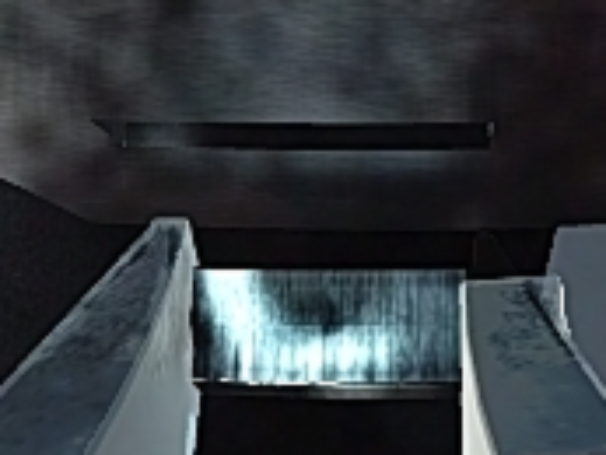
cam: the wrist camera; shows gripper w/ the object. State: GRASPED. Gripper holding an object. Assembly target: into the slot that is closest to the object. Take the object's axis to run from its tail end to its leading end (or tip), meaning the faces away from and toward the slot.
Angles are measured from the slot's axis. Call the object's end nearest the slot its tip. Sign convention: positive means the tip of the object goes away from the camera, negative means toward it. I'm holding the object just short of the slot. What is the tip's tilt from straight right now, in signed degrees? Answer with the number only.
12.8
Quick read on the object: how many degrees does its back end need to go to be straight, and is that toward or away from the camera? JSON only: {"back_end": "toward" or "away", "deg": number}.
{"back_end": "away", "deg": 12.8}
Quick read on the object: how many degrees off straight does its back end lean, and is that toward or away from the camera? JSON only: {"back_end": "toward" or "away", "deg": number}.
{"back_end": "toward", "deg": 12.8}
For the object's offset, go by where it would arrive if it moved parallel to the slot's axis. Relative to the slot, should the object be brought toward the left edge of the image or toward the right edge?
It should be brought toward the left edge.
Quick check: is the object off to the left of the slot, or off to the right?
It's off to the right.
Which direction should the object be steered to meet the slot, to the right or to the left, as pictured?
It should be steered to the left.
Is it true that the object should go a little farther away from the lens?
No
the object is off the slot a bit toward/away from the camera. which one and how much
away, 20.9 mm
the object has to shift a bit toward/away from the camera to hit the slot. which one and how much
toward, 20.9 mm
